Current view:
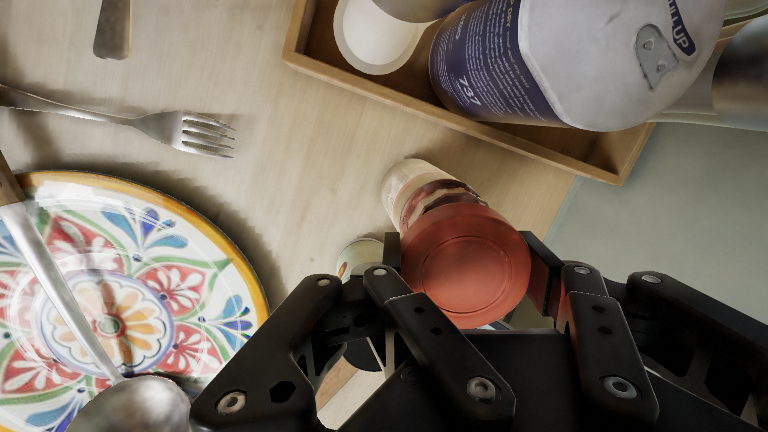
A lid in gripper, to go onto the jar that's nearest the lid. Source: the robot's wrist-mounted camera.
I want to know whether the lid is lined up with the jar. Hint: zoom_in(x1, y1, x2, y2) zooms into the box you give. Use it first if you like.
zoom_in(280, 150, 520, 390)
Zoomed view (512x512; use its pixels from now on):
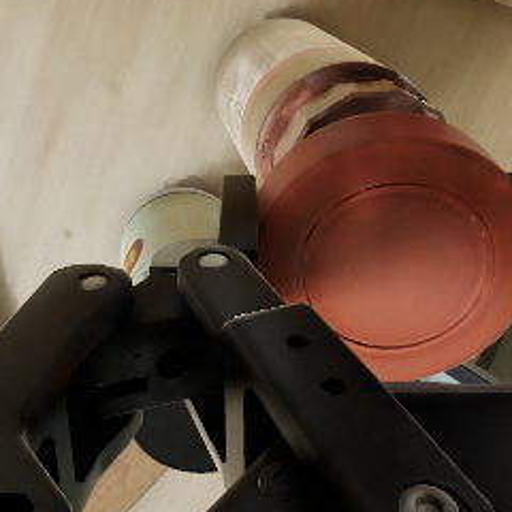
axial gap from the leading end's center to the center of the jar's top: 35.3 mm

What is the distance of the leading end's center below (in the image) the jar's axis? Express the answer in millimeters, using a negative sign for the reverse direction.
-2.1

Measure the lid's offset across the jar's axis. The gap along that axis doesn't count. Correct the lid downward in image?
Yes

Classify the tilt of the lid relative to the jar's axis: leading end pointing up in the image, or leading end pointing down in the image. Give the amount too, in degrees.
up, 5°
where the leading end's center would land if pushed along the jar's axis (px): (332, 175)
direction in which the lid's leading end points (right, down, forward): [0.00, -0.38, 0.92]
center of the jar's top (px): (373, 180)
